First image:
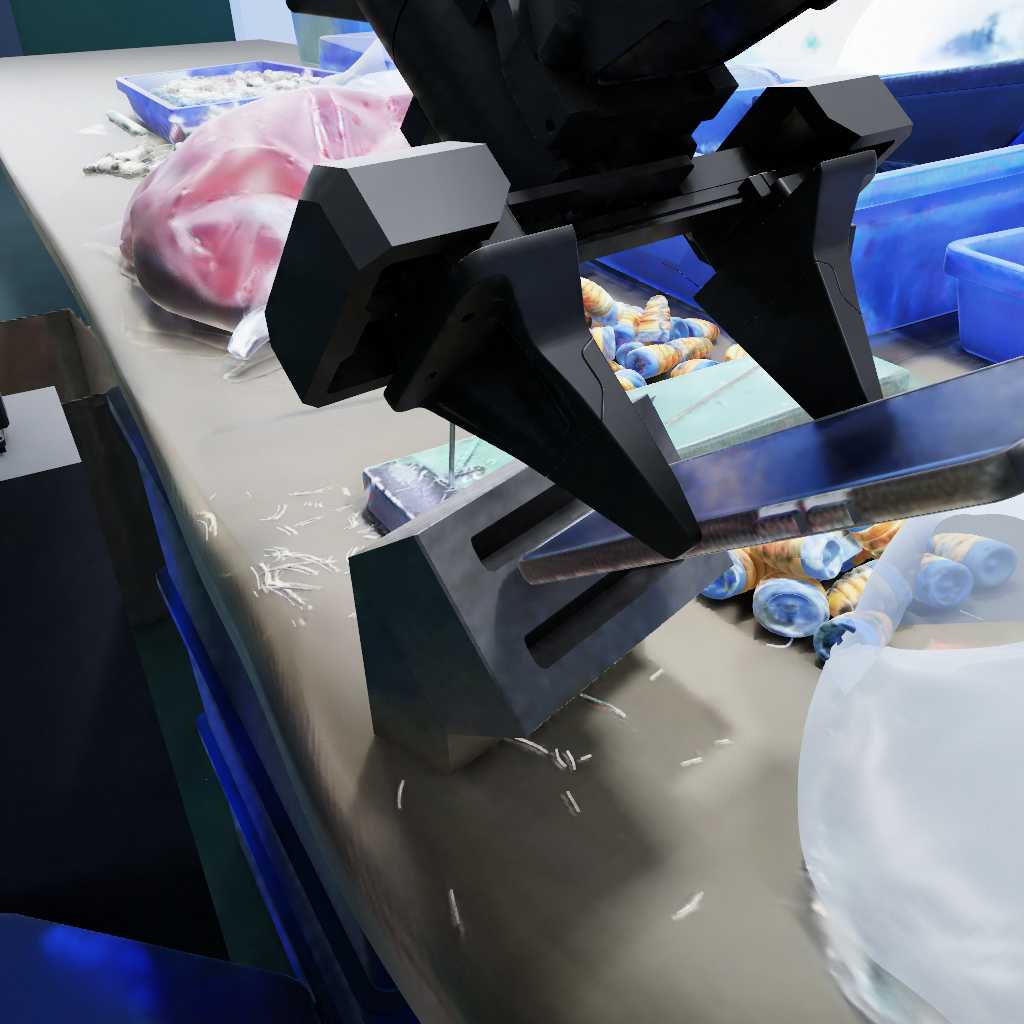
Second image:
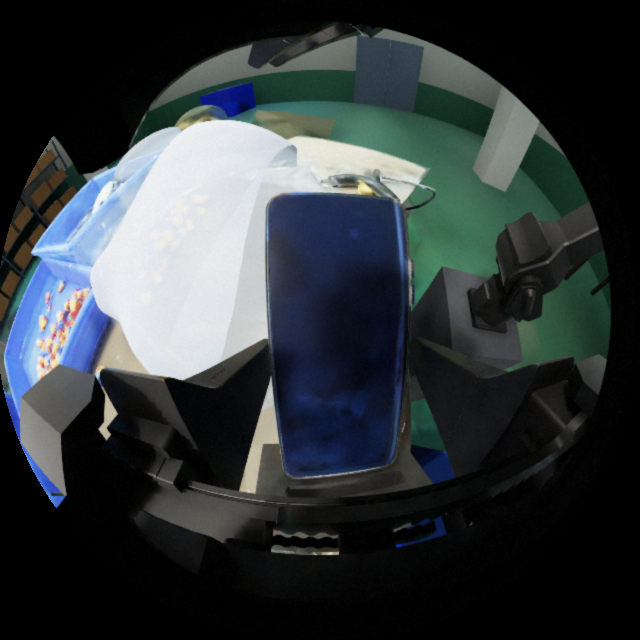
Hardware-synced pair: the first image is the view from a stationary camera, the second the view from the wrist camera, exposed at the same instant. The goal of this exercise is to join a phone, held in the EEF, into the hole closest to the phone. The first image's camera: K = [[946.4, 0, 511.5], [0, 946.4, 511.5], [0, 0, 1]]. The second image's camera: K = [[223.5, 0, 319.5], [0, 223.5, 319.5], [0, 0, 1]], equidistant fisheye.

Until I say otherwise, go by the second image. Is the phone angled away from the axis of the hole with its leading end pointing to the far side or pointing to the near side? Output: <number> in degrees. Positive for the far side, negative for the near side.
0
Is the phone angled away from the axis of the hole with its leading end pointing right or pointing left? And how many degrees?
1° left
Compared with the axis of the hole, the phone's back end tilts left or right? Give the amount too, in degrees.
1° right
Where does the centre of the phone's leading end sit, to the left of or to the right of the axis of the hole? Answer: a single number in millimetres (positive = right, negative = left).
-4
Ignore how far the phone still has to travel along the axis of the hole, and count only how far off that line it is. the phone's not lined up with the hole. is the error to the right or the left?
to the left
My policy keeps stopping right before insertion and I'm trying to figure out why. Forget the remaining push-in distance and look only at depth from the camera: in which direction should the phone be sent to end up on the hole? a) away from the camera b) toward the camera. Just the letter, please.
b
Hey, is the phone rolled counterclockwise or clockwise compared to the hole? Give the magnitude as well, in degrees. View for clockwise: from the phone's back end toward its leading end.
1° clockwise
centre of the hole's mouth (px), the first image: [562, 502]
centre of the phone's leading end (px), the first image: [590, 525]
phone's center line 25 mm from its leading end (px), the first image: [640, 512]
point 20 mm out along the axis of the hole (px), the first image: [600, 490]
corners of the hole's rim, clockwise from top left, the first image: [468, 539], [627, 438], [643, 470], [488, 575]
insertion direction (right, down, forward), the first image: [-0.53, 0.17, 0.83]
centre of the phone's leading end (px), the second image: [341, 471]
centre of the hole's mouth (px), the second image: [347, 487]
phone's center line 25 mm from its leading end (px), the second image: [342, 442]
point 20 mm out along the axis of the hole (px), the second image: [347, 466]
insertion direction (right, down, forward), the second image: [0.04, 0.99, 0.12]
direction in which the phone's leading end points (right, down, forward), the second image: [0.03, 0.99, 0.12]
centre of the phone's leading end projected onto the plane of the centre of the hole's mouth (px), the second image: [341, 477]
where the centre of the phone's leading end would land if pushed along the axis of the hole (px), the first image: [580, 527]
